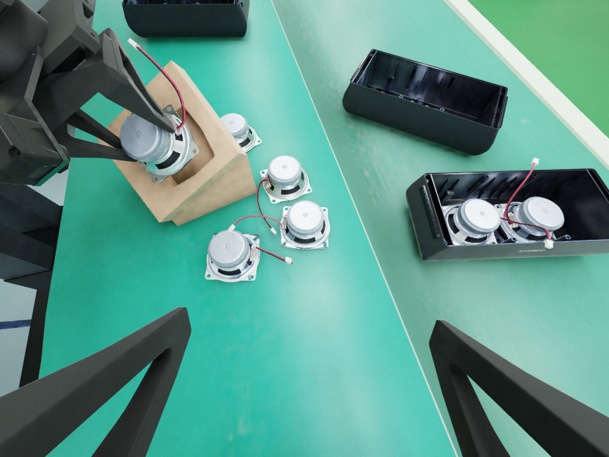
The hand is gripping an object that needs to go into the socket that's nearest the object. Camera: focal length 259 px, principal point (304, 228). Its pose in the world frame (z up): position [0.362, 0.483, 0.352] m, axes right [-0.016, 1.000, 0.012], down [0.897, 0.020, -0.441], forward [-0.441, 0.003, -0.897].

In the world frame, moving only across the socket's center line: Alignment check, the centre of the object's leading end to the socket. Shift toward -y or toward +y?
+y
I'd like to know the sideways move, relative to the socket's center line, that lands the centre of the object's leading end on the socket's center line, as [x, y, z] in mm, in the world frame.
[0.3, 3.5, 0.5]
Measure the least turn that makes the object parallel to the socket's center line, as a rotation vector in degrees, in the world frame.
[0, 7, 1]
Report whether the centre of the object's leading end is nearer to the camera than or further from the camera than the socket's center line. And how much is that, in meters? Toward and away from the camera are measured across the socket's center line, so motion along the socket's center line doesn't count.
0.0035 m further
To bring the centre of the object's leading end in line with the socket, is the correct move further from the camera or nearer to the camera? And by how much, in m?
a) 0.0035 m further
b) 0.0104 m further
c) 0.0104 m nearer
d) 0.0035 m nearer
d
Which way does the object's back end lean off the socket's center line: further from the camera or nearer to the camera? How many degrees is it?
2° further
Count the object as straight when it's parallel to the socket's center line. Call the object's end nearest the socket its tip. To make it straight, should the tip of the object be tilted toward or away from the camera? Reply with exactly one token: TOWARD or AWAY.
AWAY
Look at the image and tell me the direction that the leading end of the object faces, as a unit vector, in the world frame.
[-0.46, 0.17, -0.87]
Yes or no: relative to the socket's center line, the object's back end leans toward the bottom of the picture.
No
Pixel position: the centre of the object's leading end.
(164, 145)
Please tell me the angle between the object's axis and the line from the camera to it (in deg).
40
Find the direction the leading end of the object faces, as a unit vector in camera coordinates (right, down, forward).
[0.17, -0.03, 0.99]
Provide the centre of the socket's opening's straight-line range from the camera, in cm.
33.9 cm
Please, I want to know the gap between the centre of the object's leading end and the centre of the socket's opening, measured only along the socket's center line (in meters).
0.0174
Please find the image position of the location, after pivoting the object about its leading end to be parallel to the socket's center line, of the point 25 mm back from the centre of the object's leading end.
(147, 140)
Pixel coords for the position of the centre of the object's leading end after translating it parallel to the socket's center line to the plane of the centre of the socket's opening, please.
(175, 147)
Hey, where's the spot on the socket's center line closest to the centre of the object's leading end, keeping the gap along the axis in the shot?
(167, 145)
